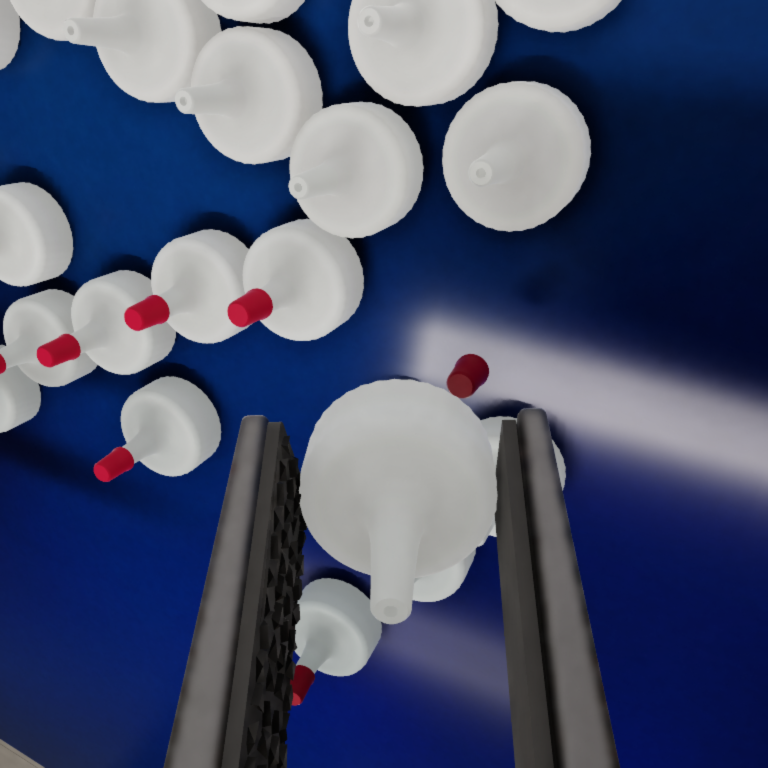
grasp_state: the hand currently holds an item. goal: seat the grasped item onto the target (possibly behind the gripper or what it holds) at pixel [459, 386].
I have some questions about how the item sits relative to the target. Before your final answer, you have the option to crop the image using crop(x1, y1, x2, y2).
crop(200, 320, 510, 630)
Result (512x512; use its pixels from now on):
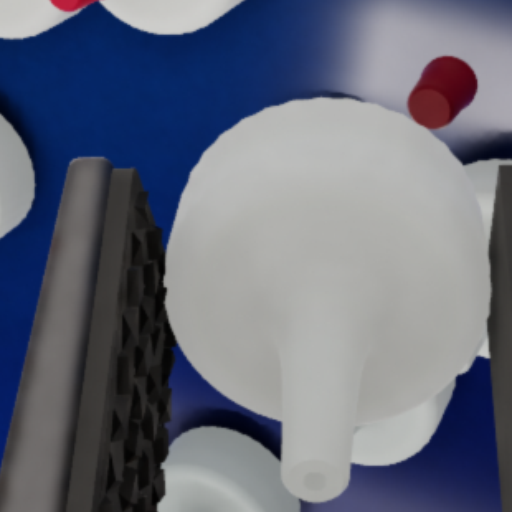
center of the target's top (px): [429, 109]
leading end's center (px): [329, 232]
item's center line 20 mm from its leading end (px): [322, 346]
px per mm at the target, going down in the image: 6.7
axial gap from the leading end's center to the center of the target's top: 36.5 mm
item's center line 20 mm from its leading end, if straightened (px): [252, 331]

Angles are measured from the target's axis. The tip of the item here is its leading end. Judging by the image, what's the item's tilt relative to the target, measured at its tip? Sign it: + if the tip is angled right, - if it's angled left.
-20°

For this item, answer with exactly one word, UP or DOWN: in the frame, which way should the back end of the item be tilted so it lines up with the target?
UP

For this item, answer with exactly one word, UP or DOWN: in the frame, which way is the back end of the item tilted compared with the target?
DOWN

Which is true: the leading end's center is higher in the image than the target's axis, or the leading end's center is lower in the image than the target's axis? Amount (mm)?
higher, 0.3 mm
